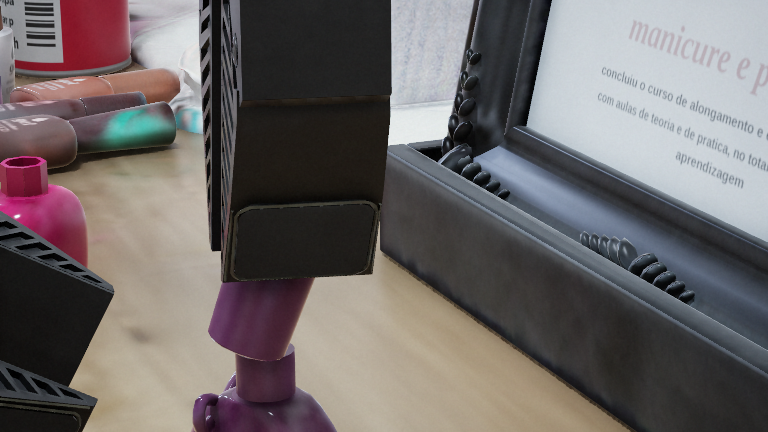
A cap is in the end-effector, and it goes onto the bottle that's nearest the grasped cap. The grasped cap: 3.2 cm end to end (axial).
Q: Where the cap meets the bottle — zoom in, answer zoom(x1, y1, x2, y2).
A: zoom(160, 260, 330, 430)
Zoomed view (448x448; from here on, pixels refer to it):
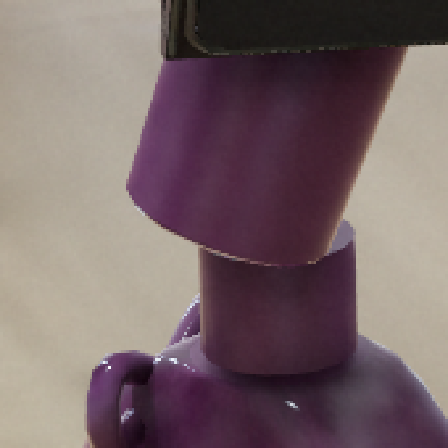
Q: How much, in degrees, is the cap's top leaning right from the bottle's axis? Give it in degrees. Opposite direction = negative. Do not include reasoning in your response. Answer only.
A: +20
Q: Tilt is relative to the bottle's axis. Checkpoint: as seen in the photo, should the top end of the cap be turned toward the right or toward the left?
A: left
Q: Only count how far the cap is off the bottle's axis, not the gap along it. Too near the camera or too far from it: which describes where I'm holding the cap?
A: Too near the camera.
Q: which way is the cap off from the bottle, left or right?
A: left
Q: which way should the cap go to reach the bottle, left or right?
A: right
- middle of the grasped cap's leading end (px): [225, 223]
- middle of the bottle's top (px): [276, 234]
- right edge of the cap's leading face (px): [327, 254]
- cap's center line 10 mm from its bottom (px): [269, 96]
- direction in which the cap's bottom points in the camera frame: [-0.33, 0.92, 0.22]
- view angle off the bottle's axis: 70 degrees
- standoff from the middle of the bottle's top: 4 mm
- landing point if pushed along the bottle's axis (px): [227, 278]
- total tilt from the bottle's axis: 20 degrees
